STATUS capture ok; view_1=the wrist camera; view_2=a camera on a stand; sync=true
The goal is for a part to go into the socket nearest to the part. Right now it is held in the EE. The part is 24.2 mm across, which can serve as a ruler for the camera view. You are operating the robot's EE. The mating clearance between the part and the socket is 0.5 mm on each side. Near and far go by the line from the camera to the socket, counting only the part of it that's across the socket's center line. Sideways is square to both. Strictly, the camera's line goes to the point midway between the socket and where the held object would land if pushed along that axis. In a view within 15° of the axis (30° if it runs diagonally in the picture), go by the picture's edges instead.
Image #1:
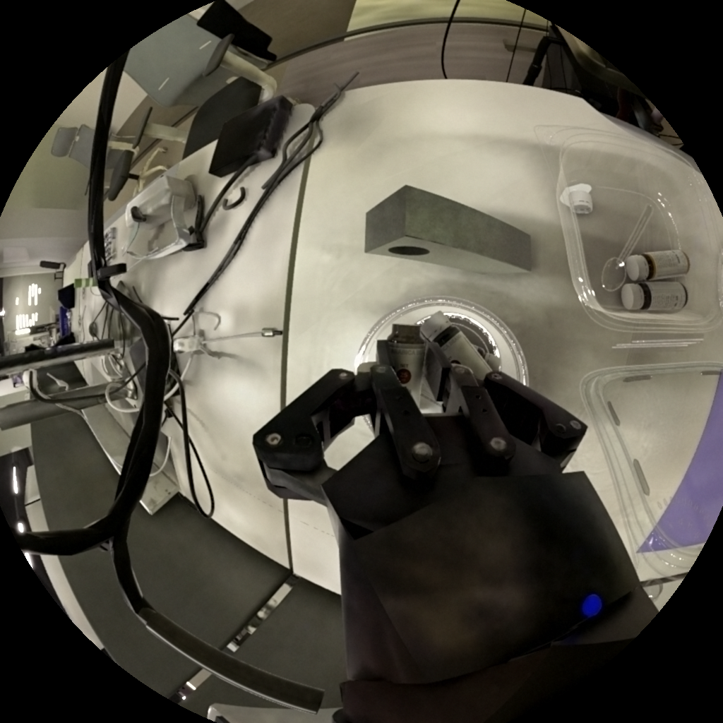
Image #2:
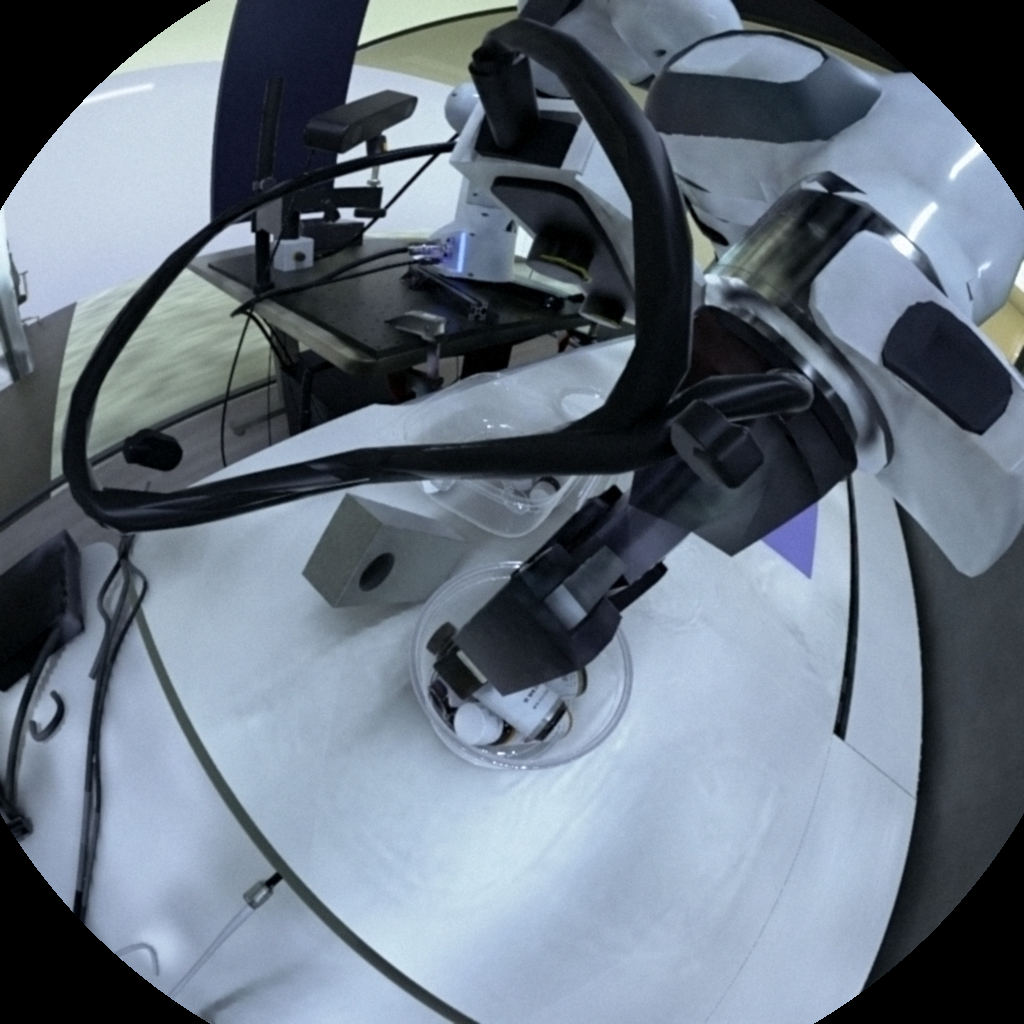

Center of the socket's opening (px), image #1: [408, 251]
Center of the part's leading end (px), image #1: [406, 324]
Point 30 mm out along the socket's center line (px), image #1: [407, 300]
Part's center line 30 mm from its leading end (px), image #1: [403, 371]
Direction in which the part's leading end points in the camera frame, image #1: [0.04, -0.98, -0.19]
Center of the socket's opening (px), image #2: [377, 572]
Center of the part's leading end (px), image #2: [438, 635]
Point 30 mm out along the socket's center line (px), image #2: [418, 608]
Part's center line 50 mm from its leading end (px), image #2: [520, 699]
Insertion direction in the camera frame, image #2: [-0.79, -0.54, 0.30]
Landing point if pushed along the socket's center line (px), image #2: [376, 581]
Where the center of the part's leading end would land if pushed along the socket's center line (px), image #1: [409, 253]
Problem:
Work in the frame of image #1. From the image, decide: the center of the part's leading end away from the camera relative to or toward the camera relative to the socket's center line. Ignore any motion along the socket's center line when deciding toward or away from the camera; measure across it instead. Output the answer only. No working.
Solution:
Away
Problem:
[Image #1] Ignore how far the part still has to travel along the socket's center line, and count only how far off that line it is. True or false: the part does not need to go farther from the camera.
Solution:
True
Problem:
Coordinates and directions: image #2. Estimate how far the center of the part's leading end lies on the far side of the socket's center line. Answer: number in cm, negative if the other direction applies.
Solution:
0.59
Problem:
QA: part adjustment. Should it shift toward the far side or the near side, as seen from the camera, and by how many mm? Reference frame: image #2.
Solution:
Near side, 5.9 mm
